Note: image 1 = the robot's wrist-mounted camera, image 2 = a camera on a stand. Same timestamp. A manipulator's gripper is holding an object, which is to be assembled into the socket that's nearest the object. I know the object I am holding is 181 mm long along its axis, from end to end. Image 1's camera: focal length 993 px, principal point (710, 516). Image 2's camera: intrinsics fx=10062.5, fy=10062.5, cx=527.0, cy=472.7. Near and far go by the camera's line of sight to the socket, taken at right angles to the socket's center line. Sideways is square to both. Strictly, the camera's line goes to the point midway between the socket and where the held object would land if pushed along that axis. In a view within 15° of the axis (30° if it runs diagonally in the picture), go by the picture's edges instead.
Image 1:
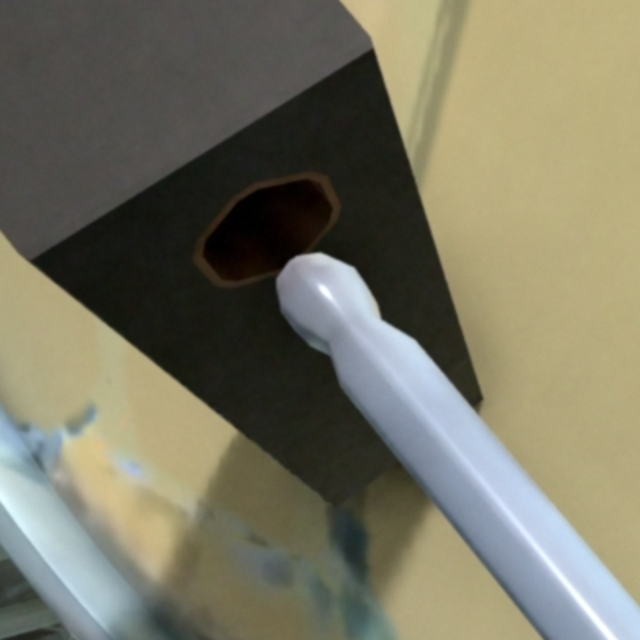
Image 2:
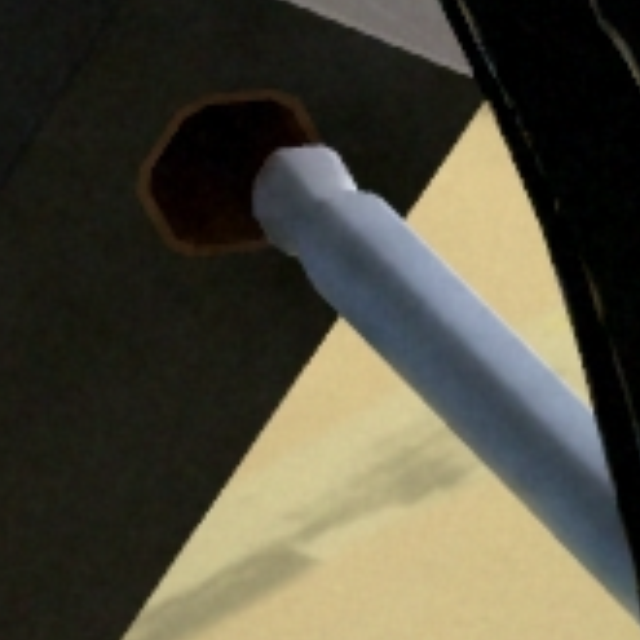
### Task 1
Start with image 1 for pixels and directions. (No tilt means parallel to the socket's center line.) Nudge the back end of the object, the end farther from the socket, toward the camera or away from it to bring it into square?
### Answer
Away from it
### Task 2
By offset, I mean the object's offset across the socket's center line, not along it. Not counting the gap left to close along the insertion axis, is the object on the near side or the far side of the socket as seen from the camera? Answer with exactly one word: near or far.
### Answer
near
